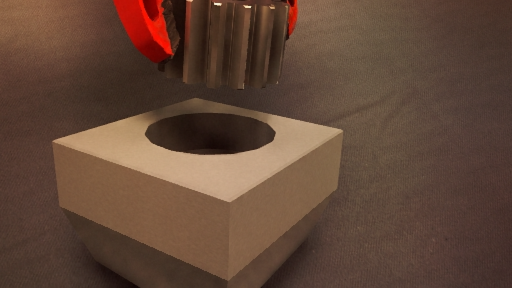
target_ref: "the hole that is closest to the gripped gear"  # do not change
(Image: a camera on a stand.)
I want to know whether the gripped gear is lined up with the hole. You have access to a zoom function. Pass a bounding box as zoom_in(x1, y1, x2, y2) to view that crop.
zoom_in(50, 0, 310, 260)
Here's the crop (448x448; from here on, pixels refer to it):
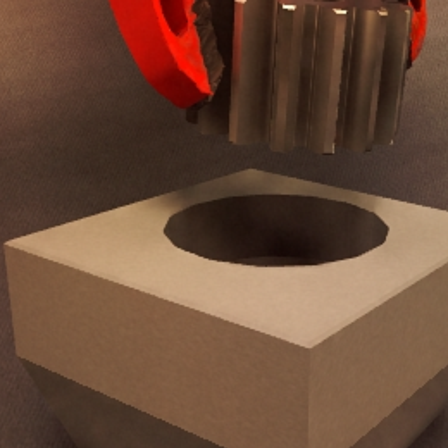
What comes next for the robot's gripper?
Swing the gripped gear's tail end 3° left and 2° away from the camera, pivoting on its leading end. Move the gripped gear 3 mm left and 6 mm toward the camera. Then slide it straight in.
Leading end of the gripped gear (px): [293, 125]
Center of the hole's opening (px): [277, 226]
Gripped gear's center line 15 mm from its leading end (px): [298, 49]
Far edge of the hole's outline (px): [278, 194]
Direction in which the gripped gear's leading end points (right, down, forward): [-0.10, 0.92, 0.37]
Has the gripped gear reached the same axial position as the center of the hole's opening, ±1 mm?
No
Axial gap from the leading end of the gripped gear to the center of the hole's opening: 19 mm
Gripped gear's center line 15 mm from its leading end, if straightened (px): [294, 48]
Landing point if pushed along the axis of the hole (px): [291, 216]
